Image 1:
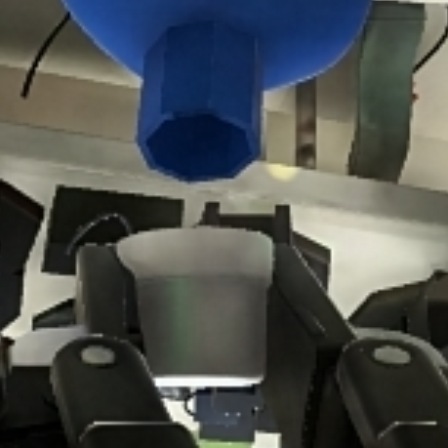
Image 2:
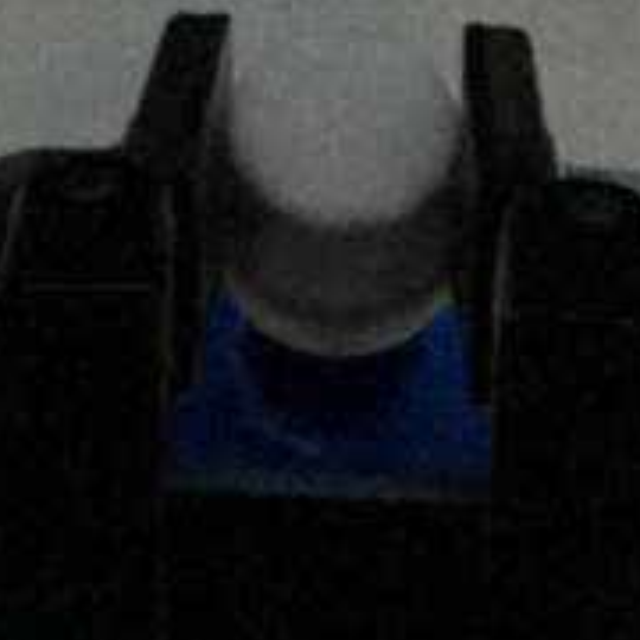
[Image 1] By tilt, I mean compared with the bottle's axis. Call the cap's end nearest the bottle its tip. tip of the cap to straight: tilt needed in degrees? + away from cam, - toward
+20°
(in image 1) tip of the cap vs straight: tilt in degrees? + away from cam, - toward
-20°
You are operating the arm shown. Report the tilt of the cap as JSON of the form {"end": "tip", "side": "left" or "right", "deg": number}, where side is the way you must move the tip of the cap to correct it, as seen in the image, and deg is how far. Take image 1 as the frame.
{"end": "tip", "side": "right", "deg": 5}
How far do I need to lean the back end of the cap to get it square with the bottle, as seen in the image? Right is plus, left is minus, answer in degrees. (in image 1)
-5°
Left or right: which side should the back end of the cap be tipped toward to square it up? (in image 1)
Left
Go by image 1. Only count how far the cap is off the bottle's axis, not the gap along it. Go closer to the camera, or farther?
Closer.
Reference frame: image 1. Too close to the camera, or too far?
Too far.
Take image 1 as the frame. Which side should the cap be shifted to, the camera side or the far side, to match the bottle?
The camera side, 10.2 mm.
